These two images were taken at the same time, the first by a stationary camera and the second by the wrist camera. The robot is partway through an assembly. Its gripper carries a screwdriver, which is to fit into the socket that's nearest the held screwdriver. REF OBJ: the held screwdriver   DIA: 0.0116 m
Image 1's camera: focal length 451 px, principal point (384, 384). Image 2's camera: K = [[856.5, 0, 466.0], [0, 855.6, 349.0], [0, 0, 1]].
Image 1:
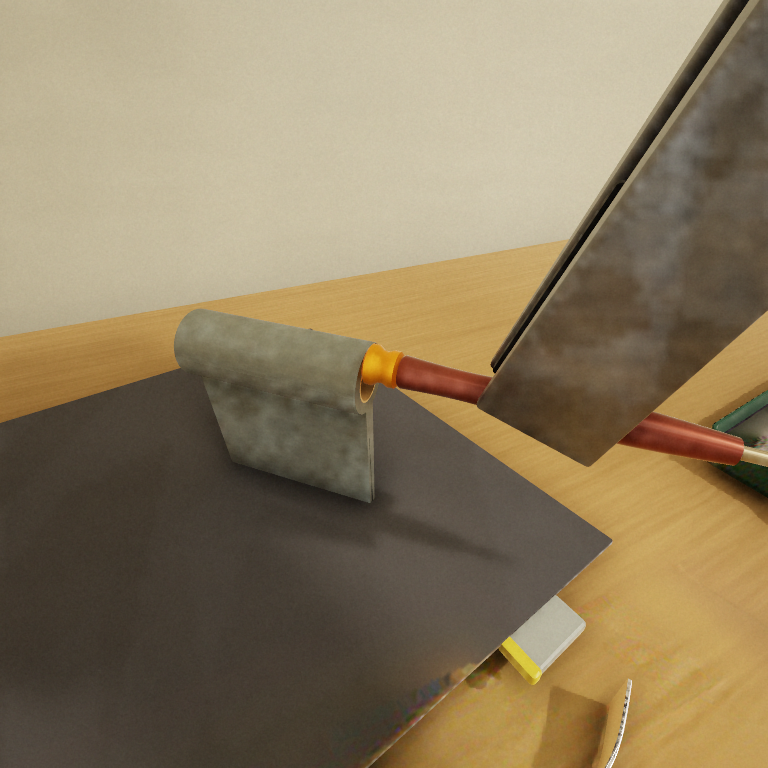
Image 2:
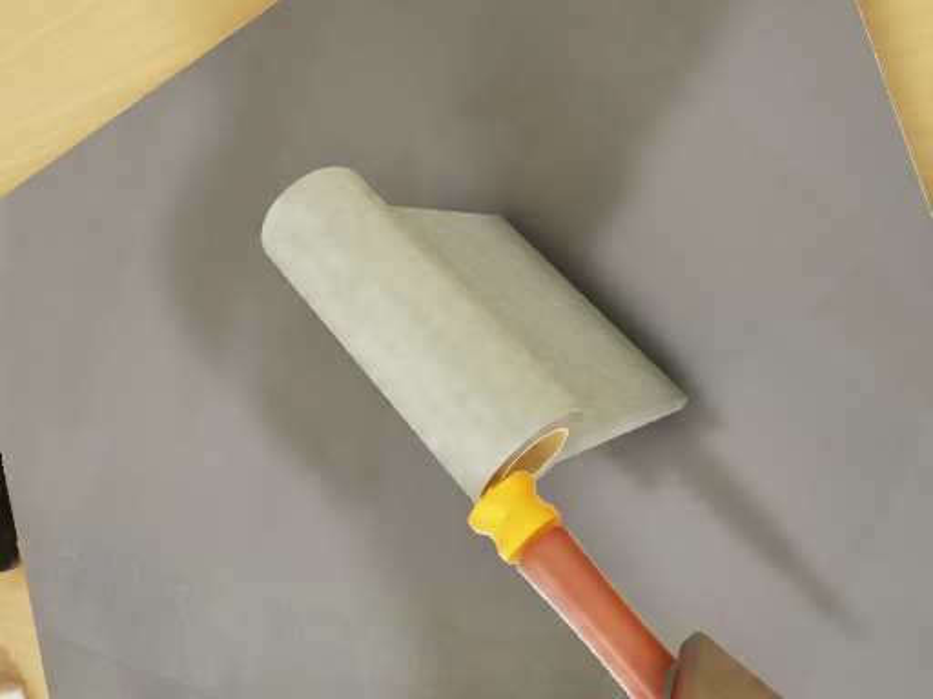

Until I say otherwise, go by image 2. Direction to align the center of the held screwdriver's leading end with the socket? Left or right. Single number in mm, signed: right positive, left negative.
7.6

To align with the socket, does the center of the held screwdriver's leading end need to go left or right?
right

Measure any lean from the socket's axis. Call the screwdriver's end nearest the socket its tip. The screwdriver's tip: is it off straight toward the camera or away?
Toward, by 2°.

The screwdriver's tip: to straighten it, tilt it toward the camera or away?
Away, by 2°.

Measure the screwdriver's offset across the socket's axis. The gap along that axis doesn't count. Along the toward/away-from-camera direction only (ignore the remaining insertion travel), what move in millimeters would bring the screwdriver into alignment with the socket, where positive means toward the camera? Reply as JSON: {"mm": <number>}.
{"mm": -5.1}
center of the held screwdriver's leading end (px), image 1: (368, 363)
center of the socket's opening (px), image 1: (369, 379)
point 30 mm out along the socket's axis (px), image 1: (468, 400)
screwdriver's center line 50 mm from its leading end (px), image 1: (552, 407)
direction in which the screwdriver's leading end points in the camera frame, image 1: [-0.93, -0.23, 0.27]
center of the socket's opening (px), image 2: (532, 461)
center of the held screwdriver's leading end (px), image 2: (495, 494)
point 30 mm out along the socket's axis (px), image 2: (670, 614)
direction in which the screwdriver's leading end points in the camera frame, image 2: [-0.63, -0.68, 0.37]
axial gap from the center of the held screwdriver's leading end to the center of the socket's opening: 1.4 mm
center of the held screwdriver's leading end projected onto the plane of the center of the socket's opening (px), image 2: (489, 487)
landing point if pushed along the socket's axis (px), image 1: (363, 362)
